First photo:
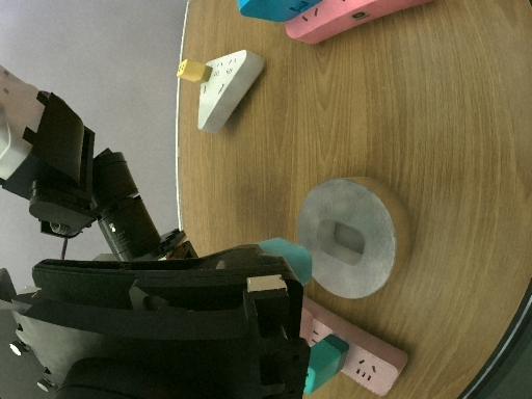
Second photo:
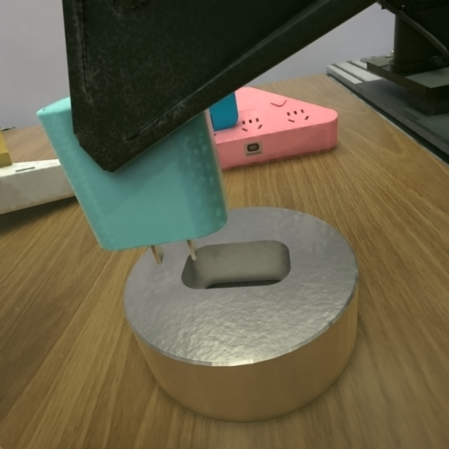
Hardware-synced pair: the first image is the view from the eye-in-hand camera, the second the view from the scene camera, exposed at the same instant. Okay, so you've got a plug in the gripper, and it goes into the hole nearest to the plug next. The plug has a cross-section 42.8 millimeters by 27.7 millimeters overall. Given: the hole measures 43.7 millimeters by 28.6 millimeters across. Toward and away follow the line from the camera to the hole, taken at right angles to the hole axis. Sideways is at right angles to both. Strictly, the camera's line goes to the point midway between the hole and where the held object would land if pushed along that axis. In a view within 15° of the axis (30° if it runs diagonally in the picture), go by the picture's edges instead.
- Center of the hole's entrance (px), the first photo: [338, 241]
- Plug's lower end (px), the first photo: [307, 254]
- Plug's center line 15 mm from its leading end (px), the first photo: [292, 259]
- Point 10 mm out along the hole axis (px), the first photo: [330, 244]
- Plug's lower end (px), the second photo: [178, 258]
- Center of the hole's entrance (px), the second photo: [235, 262]
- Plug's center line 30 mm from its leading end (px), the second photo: [153, 183]
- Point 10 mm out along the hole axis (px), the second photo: [231, 243]
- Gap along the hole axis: 14.6 mm
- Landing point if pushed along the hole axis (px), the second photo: [188, 288]
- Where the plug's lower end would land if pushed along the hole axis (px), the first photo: [319, 249]
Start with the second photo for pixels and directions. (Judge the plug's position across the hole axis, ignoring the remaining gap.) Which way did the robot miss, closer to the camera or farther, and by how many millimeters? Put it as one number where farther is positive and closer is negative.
-7.6 mm
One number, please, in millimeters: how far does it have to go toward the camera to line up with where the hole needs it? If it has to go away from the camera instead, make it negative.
-7.6 mm
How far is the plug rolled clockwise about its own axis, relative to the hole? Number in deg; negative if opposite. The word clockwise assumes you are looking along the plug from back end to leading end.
-5.6
